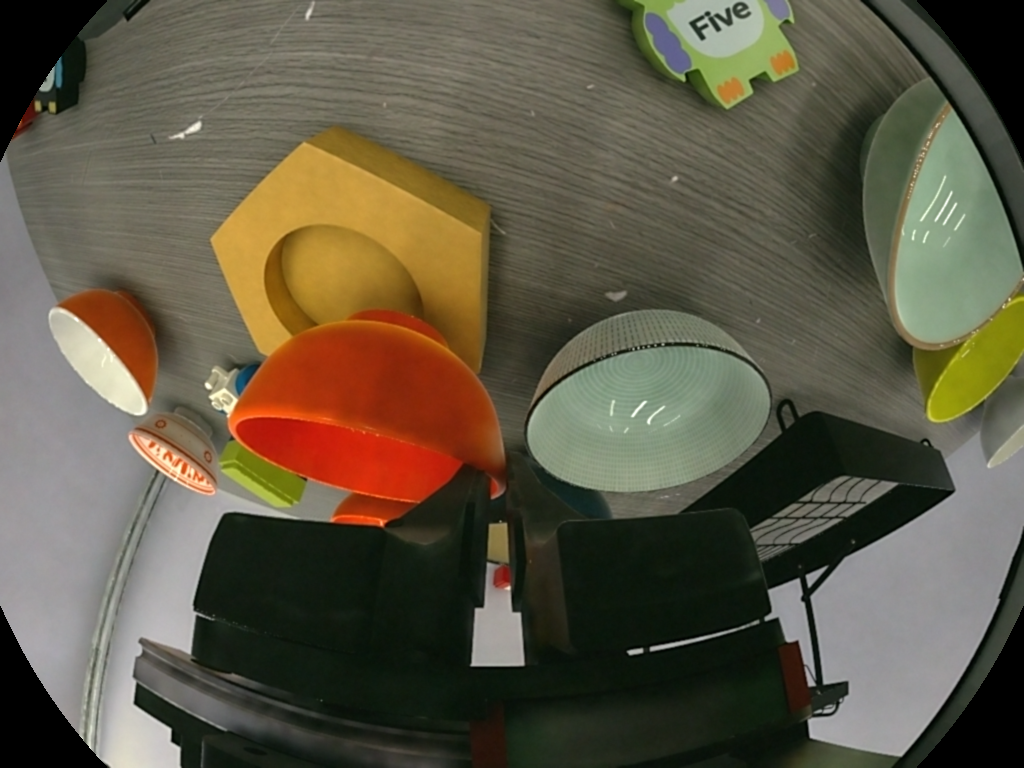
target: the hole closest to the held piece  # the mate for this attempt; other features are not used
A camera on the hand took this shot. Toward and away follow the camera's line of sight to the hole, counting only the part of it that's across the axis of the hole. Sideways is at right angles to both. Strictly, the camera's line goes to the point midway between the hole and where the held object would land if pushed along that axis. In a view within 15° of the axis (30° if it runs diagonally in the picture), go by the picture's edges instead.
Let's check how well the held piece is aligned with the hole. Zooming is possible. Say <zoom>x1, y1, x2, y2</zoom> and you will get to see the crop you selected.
<zoom>180, 150, 590, 560</zoom>
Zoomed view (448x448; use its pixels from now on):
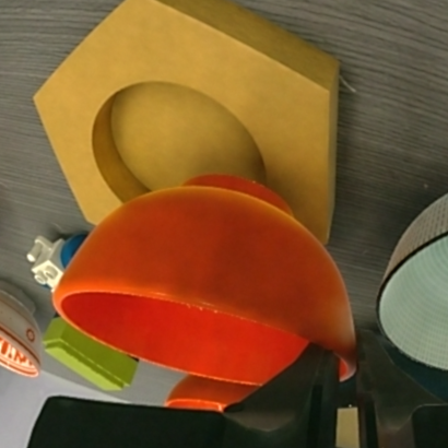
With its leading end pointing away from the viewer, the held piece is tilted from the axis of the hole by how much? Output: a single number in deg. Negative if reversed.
-10
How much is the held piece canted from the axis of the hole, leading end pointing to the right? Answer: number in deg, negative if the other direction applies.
-7
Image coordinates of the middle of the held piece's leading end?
(233, 211)
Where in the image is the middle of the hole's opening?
(173, 168)
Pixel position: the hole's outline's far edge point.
(152, 223)
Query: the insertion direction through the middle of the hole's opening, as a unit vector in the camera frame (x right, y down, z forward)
[0.08, -0.75, 0.65]
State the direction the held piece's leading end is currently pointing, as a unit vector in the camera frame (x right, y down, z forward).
[0.07, -0.88, 0.47]
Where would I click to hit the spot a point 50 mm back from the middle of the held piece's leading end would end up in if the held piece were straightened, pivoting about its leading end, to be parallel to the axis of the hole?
(194, 313)
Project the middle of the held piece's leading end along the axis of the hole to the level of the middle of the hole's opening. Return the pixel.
(237, 202)
